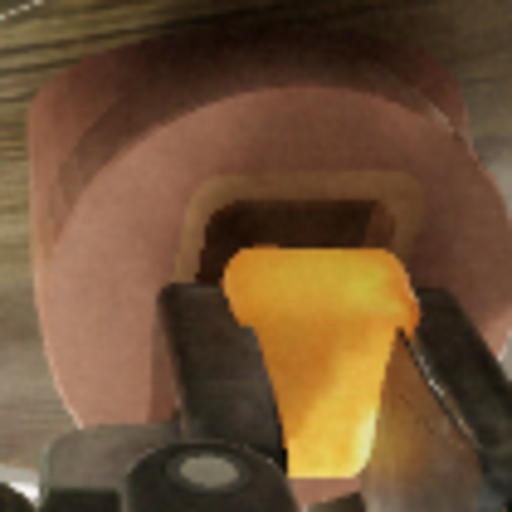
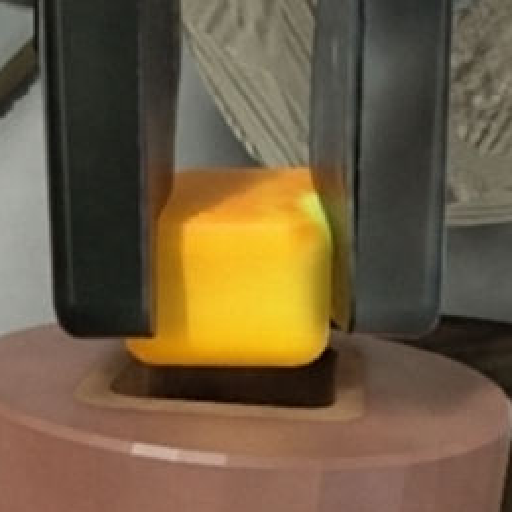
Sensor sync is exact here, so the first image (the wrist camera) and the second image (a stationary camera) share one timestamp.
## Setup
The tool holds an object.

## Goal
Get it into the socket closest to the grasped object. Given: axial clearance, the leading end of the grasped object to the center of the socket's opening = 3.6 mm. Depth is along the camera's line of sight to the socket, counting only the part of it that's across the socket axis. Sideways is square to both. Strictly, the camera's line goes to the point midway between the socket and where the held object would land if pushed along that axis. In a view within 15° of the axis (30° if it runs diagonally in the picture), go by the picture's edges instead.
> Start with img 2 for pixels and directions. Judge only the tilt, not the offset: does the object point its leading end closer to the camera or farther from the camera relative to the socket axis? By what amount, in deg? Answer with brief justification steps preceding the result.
If it were straight, the object would be seen about 79° from end-on
It's seen about 68° from end-on
Its rear end leans 79 - 68 = 11° closer to the camera, so its leading end points farther from the camera
Final answer: 11° farther
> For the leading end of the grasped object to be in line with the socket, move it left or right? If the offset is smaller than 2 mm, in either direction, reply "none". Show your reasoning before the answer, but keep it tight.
Leading end at (239, 327), socket at (235, 367)
Gap along the axis ≈ 3.6 mm
Pushed straight in, it lands at (236, 366)
Its miss has a component of 1.0 px right
Scale that way ≈ 11.2 px/mm
Offset = 1.0 / 11.2 = 0.1 mm
Final answer: none
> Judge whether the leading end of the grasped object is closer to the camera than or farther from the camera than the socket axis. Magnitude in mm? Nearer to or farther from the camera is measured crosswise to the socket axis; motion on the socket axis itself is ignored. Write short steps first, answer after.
Img 2: leading end at (239, 327), socket at (235, 367)
Img 1: leading end at (292, 325), socket at (283, 309)
Let g be the gap along the axis, d the offset away from img 2's camera, and s the offset to the right in img 2
s ≈ 0.1 mm
In img 2 it looks 3.5 mm out along the axis: 0.97 g + 0.24 d = 3.5
In img 1 it looks 1.7 mm out along the axis: 0.5 g - 0.76 d + 0.42 s = 1.7
Solving: g = 3.6 mm, d = 0.2 mm
Final answer: 0.2 mm farther
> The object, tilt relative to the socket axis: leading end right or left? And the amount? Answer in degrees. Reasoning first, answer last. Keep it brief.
Leading end at (239, 327)
10 mm back along its center line: (240, 216)
If it were straight, that would be at (248, 212)
The difference has a component of 8.0 px left
At about 11.84 px/mm, that's 8.0 / 11.84 = 0.7 mm
Its rear end leans asin(0.7 / 10) = 4° that way, so its leading end points right
Final answer: 4° right
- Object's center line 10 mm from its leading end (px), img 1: (306, 392)
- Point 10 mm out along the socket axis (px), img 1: (306, 358)
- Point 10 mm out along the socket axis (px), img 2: (244, 255)
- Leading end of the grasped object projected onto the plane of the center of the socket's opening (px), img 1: (284, 308)
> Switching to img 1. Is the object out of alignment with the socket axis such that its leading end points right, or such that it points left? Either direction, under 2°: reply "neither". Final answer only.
Right
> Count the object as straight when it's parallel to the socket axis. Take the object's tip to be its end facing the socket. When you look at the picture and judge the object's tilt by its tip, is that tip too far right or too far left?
The tip is too far right.
